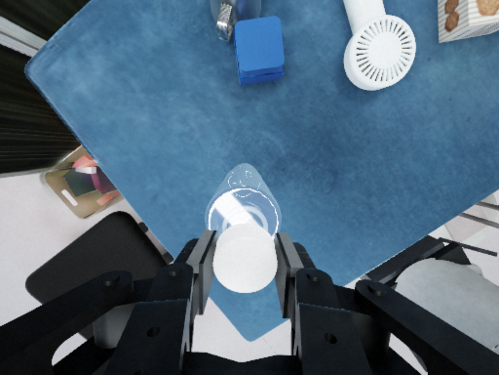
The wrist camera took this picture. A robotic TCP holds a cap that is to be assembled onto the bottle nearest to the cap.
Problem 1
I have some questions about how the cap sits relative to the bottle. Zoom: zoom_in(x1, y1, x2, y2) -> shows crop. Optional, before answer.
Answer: zoom_in(190, 180, 310, 300)
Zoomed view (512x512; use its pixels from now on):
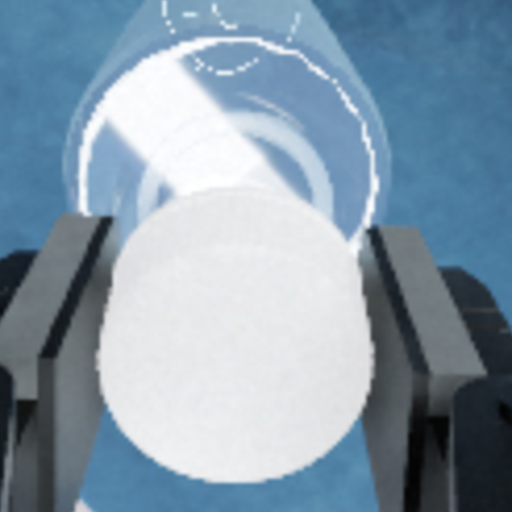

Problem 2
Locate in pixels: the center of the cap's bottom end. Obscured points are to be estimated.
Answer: x=236, y=300

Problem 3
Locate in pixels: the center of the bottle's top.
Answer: x=235, y=211

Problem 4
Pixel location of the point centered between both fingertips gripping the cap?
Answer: x=236, y=315

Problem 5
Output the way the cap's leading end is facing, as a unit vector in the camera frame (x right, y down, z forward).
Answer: [-0.01, -0.27, 0.96]

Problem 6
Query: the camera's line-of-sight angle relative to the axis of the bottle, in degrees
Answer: 21

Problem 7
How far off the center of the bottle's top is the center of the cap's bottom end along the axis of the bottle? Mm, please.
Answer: 31 mm

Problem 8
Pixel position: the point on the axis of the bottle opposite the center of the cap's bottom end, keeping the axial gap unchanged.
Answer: x=234, y=300

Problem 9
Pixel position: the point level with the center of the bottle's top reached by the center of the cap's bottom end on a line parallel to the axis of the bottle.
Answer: x=237, y=211

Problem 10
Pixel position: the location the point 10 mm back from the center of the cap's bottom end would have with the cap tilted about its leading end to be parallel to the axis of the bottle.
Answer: x=236, y=339
